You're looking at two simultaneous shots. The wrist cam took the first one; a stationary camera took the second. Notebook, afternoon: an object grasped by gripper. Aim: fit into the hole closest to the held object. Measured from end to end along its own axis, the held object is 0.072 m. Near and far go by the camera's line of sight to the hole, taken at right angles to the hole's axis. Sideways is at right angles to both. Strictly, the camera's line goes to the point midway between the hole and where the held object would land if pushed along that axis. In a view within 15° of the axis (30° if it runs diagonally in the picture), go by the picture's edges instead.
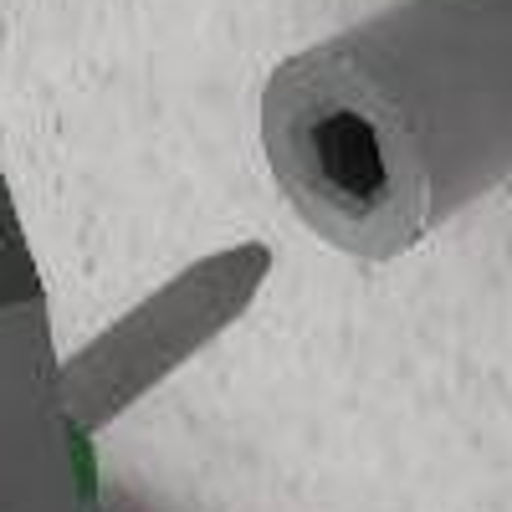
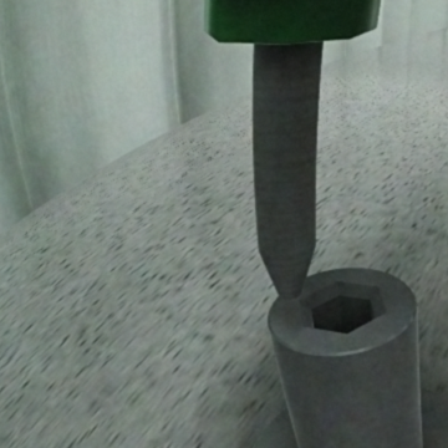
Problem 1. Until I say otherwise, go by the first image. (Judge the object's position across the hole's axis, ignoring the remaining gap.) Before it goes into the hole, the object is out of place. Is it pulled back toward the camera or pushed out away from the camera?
Pushed out
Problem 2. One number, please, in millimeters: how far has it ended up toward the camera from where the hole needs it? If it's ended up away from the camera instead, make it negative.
-8.6 mm
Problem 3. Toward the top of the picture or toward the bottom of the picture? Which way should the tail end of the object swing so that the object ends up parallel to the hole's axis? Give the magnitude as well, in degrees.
up, 5°
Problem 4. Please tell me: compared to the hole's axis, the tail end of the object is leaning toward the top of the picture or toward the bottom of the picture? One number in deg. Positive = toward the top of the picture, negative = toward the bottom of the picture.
-5
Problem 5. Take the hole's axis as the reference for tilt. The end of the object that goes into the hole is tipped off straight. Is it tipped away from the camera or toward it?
away
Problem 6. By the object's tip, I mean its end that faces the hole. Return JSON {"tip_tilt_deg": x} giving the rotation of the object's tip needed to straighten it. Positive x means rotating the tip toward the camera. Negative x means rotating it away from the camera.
{"tip_tilt_deg": 3}
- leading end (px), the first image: (261, 253)
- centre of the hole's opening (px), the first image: (338, 158)
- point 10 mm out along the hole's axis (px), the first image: (266, 200)
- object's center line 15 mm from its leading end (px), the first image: (161, 332)
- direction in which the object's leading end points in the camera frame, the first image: [0.63, -0.46, 0.62]
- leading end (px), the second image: (290, 293)
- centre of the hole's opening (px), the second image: (341, 305)
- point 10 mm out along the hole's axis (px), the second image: (335, 243)
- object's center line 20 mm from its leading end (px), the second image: (284, 140)
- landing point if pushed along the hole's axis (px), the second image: (298, 341)
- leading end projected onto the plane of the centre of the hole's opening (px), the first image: (313, 221)
